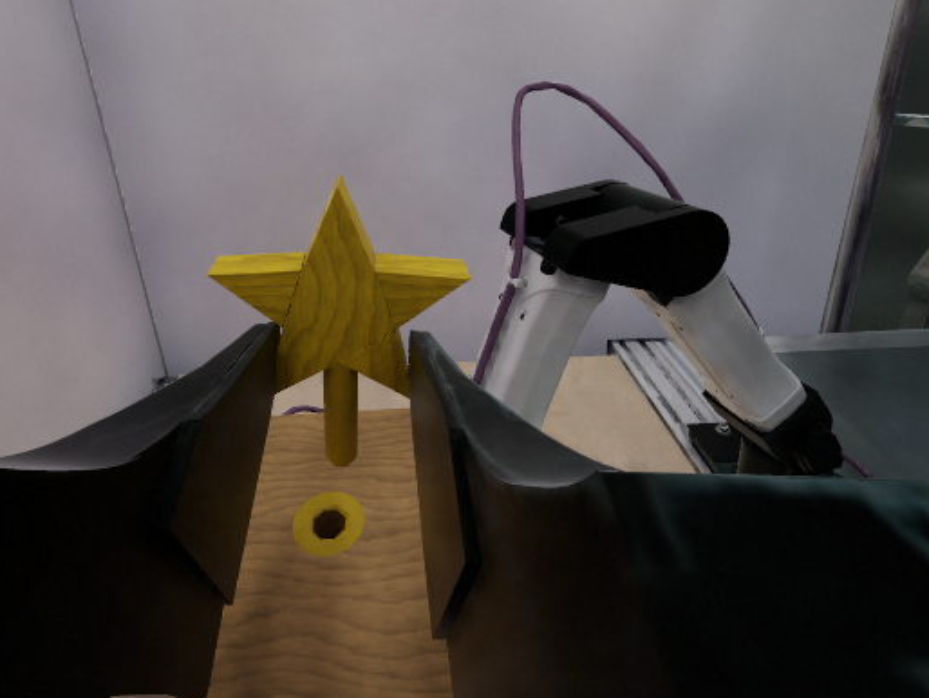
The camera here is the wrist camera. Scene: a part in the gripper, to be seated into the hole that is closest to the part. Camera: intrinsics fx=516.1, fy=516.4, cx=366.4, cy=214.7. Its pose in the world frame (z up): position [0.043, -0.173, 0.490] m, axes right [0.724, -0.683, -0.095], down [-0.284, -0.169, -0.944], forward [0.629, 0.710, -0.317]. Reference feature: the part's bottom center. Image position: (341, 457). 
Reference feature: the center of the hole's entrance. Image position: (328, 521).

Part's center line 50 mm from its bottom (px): (340, 323)
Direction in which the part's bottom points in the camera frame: [-0.01, 0.93, 0.38]
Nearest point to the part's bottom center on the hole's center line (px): (318, 459)
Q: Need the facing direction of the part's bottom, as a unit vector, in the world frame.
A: [-0.03, 0.12, -0.99]
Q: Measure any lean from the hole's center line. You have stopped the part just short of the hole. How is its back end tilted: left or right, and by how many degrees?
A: Right, 5°
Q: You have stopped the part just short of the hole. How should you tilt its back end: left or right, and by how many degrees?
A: Left, 5°
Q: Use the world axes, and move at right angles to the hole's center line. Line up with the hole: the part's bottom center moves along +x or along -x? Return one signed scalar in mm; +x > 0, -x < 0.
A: -5.5
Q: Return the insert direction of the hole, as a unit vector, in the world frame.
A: [0.00, 0.00, -1.00]
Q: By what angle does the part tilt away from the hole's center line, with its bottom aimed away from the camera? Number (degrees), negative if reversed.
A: 5
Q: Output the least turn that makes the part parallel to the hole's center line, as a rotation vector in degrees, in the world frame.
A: [-7, -2, 0]
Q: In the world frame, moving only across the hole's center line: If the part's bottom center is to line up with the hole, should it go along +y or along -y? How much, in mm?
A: +y, 4.7 mm
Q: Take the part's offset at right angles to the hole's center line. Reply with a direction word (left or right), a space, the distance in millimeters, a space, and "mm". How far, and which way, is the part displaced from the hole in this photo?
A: right 7.2 mm
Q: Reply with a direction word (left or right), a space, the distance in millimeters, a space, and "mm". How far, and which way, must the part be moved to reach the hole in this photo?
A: left 7.2 mm
